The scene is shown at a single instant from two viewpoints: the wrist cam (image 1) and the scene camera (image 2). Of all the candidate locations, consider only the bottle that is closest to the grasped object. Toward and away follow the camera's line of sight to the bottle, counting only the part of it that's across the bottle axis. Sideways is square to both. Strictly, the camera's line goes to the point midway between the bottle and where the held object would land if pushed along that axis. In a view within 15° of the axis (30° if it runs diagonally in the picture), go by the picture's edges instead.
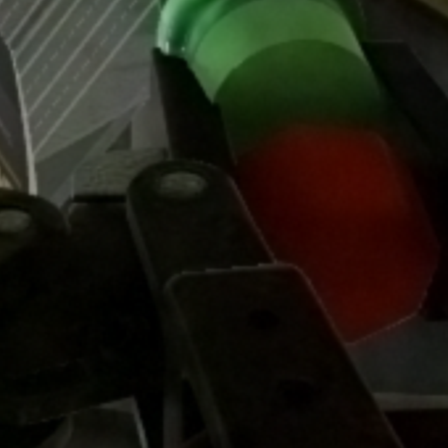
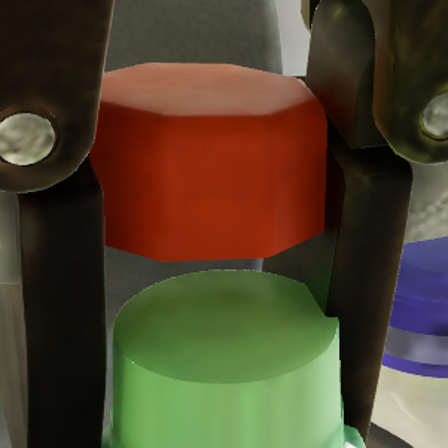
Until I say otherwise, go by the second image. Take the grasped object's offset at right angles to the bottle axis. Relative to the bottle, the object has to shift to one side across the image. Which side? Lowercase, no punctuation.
right
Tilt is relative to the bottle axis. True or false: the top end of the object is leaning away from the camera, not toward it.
True
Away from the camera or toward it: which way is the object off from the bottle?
away
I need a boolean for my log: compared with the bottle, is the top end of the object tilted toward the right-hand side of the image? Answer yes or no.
yes
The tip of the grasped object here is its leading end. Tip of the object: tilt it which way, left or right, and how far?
1.6° to the right
